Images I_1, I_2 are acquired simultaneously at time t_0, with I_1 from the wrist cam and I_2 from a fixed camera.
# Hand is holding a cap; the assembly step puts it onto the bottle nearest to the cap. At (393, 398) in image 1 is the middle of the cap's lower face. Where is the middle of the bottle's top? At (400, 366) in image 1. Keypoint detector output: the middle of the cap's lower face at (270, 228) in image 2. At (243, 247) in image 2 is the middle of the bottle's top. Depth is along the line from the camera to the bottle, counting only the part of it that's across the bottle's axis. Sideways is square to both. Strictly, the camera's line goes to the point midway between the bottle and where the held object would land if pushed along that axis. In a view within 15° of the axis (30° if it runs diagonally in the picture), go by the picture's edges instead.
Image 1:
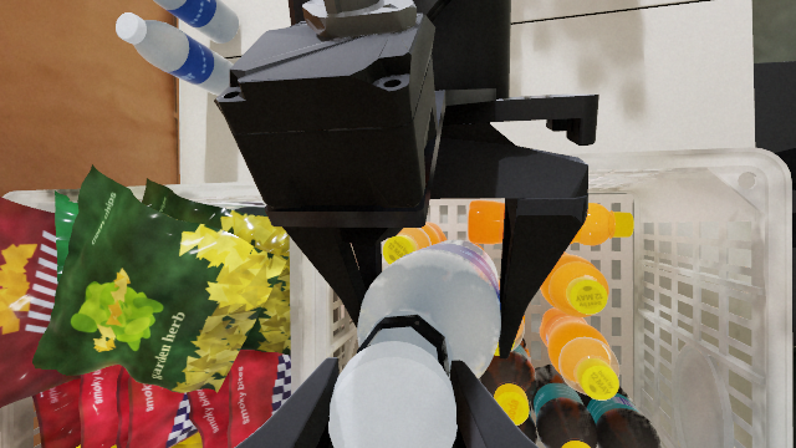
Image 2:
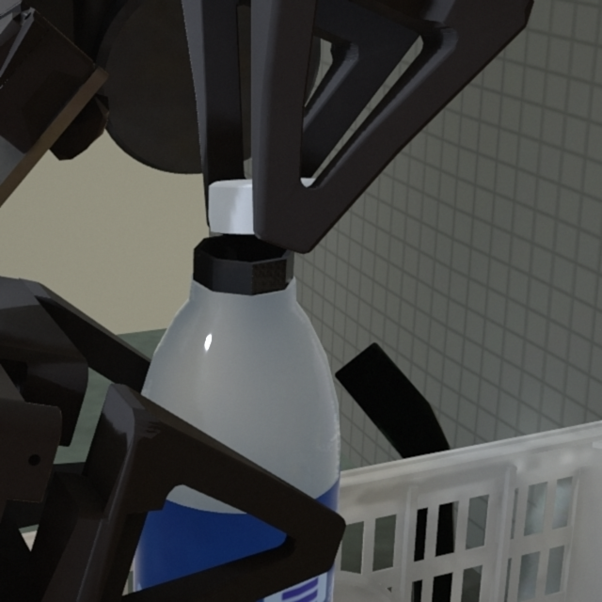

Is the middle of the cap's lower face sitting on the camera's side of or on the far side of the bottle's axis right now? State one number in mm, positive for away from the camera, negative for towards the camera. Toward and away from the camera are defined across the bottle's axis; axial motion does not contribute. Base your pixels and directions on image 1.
6.2
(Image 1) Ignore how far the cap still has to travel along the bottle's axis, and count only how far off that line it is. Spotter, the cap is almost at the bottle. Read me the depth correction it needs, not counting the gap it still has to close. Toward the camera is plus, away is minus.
+6.2 mm
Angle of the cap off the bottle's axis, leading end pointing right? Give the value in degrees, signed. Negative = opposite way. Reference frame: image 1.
-12
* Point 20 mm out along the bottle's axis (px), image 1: (380, 398)
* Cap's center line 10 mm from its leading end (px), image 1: (392, 418)
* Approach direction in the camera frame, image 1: [0.22, 0.00, 0.98]
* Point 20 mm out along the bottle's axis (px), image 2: (245, 168)
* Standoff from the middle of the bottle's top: 4.4 mm
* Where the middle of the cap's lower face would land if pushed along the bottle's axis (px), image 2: (270, 245)
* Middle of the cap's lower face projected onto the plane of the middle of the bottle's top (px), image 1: (397, 391)
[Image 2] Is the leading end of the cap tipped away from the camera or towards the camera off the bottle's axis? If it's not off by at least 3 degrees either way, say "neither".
Towards
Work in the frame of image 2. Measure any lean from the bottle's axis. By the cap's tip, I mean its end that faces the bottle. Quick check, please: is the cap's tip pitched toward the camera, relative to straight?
Yes
